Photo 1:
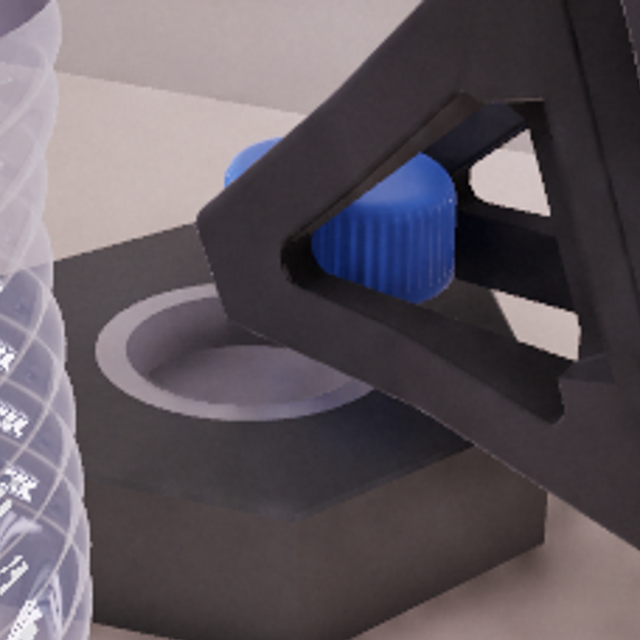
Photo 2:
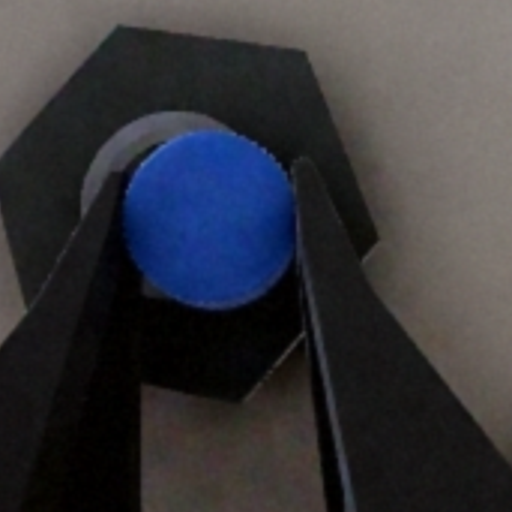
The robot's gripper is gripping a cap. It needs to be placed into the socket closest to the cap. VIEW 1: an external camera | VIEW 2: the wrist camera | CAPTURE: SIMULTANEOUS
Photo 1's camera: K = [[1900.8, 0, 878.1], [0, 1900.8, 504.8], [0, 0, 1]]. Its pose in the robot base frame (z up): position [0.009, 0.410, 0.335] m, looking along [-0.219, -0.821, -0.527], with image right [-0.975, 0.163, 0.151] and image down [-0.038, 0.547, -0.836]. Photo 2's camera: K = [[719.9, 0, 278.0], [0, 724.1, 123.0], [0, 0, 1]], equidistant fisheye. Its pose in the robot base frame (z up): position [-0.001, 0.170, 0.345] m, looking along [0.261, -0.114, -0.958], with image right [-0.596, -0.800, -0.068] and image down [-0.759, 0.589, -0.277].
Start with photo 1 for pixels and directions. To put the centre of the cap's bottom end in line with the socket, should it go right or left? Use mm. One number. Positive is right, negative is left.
-11.4
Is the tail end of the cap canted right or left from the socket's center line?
Right
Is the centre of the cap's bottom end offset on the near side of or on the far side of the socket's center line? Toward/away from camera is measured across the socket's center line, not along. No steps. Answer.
Far side
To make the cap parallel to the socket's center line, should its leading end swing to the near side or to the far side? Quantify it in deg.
Far side, 3 degrees
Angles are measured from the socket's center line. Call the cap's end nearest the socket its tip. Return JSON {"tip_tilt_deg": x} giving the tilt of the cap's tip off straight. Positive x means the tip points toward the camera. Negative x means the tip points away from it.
{"tip_tilt_deg": 3}
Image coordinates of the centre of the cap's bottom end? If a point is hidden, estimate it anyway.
[339, 264]
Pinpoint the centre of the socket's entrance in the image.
[249, 347]
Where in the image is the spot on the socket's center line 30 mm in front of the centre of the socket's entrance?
[243, 133]
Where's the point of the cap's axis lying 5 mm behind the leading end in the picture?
[340, 229]
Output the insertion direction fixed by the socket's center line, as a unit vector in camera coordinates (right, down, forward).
[-0.15, 0.84, 0.53]
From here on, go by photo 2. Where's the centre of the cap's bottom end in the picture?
[215, 225]
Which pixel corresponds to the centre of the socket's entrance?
[171, 203]
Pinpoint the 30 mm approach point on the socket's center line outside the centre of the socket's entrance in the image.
[130, 170]
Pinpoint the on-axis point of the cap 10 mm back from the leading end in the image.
[209, 216]
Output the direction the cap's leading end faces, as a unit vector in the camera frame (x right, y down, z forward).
[0.01, 0.29, 0.96]
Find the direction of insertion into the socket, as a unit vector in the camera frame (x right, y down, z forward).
[0.07, 0.28, 0.96]
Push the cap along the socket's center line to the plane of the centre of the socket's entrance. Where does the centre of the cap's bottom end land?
[223, 233]
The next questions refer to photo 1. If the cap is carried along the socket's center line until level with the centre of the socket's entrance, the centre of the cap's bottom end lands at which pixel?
[339, 334]
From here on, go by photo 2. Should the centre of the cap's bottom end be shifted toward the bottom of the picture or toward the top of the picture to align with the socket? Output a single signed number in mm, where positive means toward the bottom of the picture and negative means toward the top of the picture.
-5.9
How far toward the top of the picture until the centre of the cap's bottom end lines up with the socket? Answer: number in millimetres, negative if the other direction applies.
5.9
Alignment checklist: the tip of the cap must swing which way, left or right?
right
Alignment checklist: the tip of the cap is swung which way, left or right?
left
